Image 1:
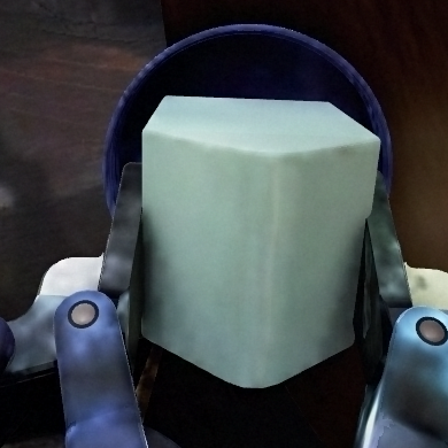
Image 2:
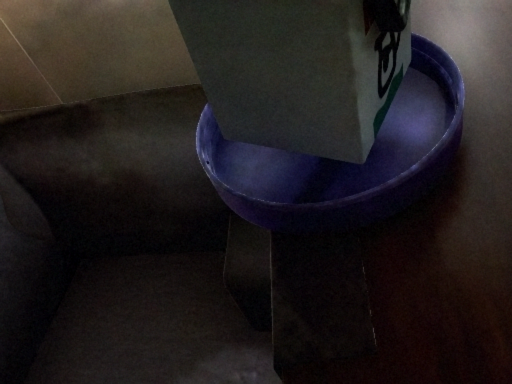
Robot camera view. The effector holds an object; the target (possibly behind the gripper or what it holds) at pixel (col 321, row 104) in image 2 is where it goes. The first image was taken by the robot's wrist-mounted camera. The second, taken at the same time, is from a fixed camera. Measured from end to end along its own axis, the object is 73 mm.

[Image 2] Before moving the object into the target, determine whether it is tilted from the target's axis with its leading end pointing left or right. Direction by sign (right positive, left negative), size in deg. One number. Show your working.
Leading end at [318, 100]
30 mm back along its center line: [303, 26]
If it were straight, that would be at [298, 25]
The difference has a component of 4.5 px right
At about 3.32 px/mm, that's 4.5 / 3.32 = 1.4 mm
Its tail end leans asin(1.4 / 30) = 3° that way, so its leading end points left
Final answer: -3

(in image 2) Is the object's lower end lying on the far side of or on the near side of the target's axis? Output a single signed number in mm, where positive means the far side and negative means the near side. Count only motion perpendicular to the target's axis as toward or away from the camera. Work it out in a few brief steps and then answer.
Image 2: leading end at [318, 100], target at [321, 104]
Image 1: leading end at [242, 178], target at [244, 175]
Let g be the gap along the axis, d the offset away from image 2's camera, and s the offset to the right in image 2
s ≈ -0.7 mm
In image 2 it looks 1.7 mm out along the axis: 0.77 g + 0.64 d = 1.7
In image 1 it looks 0.8 mm out along the axis: 0.26 g - 0.84 d - 0.48 s = 0.8
Solving: g = 2.1 mm, d = 0.1 mm
Final answer: +0.1

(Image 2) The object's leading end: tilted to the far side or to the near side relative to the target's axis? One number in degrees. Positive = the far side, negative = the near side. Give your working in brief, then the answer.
If it were straight, the object would be seen about 51° from end-on
It's seen about 49° from end-on
Its tail end leans 51 - 49 = 2° to the near side, so its leading end points to the far side
Final answer: +2
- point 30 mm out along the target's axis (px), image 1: [243, 204]
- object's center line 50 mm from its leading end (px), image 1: [251, 235]
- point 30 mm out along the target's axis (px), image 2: [302, 31]
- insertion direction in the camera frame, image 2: [0.29, 0.63, 0.72]
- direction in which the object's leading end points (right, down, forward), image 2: [0.24, 0.62, 0.75]
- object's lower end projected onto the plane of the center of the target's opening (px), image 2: [319, 104]
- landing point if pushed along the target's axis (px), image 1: [242, 176]
